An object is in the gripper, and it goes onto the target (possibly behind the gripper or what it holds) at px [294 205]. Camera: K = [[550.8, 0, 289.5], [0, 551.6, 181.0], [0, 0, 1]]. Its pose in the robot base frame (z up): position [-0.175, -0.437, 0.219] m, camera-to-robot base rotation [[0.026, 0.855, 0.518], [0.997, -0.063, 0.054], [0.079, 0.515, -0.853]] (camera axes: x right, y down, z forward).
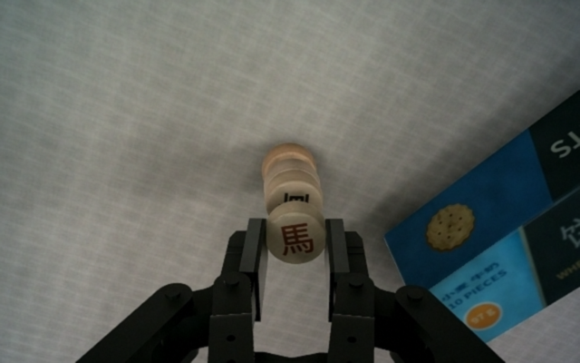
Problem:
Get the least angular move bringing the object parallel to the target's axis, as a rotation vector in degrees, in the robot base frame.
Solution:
[-6, 3, 0]
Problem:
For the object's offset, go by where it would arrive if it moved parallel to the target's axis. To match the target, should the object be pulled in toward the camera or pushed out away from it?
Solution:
Pulled in
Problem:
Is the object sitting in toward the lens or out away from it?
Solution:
out
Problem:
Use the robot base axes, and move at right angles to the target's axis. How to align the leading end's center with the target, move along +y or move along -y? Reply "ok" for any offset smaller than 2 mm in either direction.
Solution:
ok
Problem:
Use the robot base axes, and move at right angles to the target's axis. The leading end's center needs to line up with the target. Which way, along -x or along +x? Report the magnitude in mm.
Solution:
2.3 mm -x
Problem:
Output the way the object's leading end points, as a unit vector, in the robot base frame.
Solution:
[0.06, 0.10, -0.99]
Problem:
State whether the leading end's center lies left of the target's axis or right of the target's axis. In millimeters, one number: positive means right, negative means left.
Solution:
-0.6
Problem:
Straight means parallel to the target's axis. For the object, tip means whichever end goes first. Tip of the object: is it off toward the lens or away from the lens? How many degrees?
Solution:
Away from the lens, 4°
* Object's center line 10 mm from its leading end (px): [295, 239]
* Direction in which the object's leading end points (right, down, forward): [0.02, -0.47, 0.88]
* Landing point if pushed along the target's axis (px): [294, 210]
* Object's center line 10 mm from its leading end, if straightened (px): [298, 240]
